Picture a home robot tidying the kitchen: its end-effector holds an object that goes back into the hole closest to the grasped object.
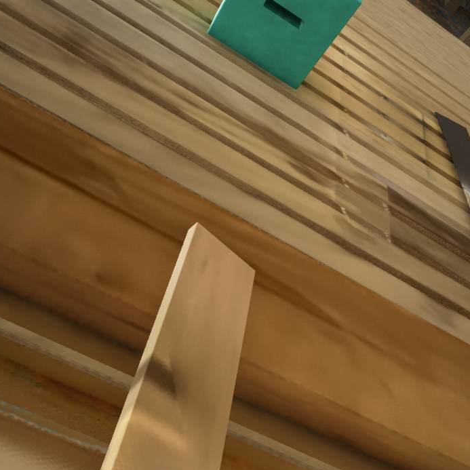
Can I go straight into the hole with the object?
No. Swing the object's tail end 9 deg away from the camera, pivoting on its leading end. Turn it 11 deg counterclockwise, as seen from its tail end. Move the object 0.7 mm left and 19.2 mm away from the camera. Then push it straight in.
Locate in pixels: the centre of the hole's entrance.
x=283, y=13
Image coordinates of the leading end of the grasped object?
x=222, y=250
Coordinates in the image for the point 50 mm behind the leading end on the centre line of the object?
x=196, y=348
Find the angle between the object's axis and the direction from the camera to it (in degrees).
39 deg
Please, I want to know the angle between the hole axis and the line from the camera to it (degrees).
24 deg
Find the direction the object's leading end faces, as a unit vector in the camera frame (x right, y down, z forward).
[0.15, -0.62, 0.77]
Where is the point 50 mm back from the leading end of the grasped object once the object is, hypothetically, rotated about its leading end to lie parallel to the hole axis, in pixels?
x=192, y=363
